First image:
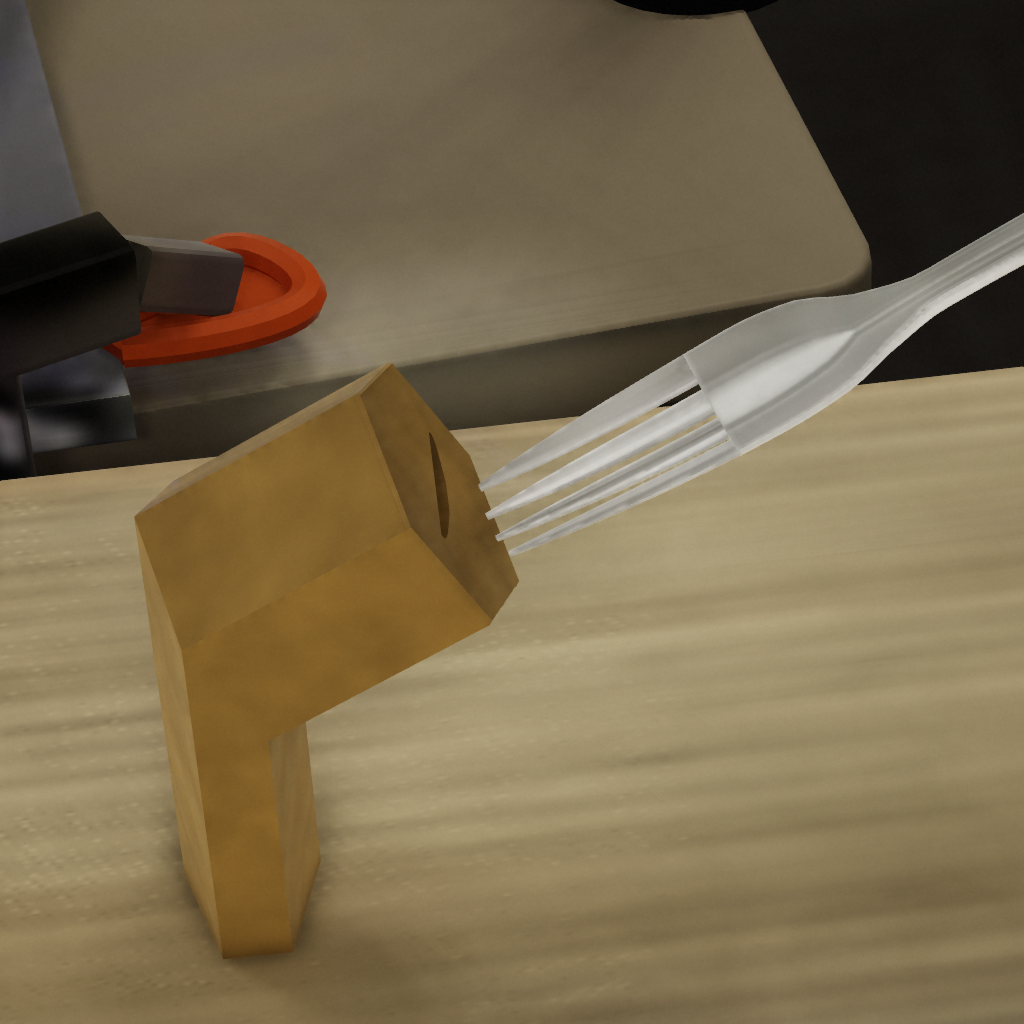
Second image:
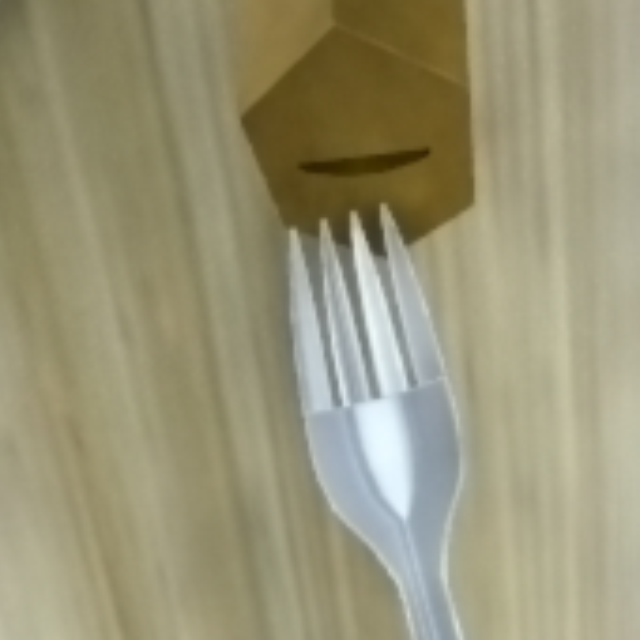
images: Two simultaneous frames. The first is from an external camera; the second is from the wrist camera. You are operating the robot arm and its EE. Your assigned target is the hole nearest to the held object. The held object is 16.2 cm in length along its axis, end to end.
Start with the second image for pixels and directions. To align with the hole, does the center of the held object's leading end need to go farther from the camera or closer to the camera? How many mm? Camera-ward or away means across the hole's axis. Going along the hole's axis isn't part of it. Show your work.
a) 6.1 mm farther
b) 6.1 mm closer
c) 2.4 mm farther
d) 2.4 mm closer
The second image: leading end at [337, 214], hole at [365, 165]
The first image: leading end at [490, 525], hole at [441, 490]
Let g be the gap along the axis, d the offset away from the second image's camera, and s the offset to the right in the second image
s ≈ -5.0 mm
In the second image it looks 7.5 mm out along the axis: 0.66 g + 0.75 d + 0.02 s = 7.5
In the first image it looks 3.7 mm out along the axis: 0.96 g + 0.11 d + 0.27 s = 3.7
Solving: g = 4.6 mm, d = 6.1 mm
Answer: b
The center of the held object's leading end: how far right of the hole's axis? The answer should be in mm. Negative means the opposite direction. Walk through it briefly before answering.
Leading end at [337, 214], hole at [365, 165]
Gap along the axis ≈ 4.5 mm
Pushed straight in, it lands at [337, 194]
Its miss has a component of 28.4 px left
Scale that way ≈ 5.64 px/mm
Offset = 28.4 / 5.64 = 5.0 mm
Answer: -5.0
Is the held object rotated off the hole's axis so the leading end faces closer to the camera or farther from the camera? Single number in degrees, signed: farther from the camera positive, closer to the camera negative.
-6
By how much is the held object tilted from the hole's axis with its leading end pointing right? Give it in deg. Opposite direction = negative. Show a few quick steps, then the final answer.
Leading end at [337, 214]
50 mm back along its center line: [395, 475]
If it were straight, that would be at [336, 468]
The difference has a component of 59.8 px right
At about 5.92 px/mm, that's 59.8 / 5.92 = 10.1 mm
Its back end leans asin(10.1 / 50) = 12° that way, so its leading end points left
Answer: -12
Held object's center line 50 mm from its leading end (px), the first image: [803, 361]
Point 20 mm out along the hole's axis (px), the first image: [560, 425]
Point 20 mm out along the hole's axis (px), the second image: [366, 262]
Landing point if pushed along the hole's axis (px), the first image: [463, 540]
